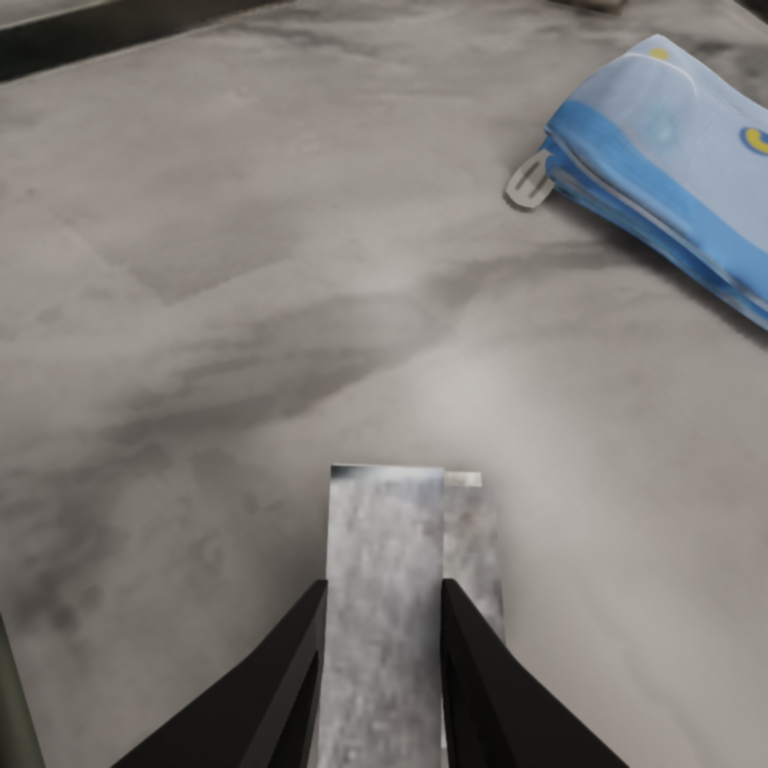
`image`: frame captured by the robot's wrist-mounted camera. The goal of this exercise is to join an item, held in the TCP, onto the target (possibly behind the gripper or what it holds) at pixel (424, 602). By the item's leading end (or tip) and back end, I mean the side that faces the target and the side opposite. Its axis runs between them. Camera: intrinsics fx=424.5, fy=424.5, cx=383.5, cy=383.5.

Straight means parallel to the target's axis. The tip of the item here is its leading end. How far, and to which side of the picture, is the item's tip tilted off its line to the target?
4.7° to the right
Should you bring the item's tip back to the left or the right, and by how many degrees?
The left, 4.7°
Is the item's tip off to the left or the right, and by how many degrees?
The right, 4.7°
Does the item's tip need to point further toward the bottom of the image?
Yes
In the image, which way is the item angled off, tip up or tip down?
Tip up
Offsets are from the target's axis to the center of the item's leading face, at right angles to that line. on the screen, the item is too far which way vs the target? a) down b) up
b
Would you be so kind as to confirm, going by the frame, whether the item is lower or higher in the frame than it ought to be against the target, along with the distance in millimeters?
Higher, 1 mm
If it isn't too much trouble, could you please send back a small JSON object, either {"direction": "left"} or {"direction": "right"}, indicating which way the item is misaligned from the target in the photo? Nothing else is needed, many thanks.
{"direction": "left"}
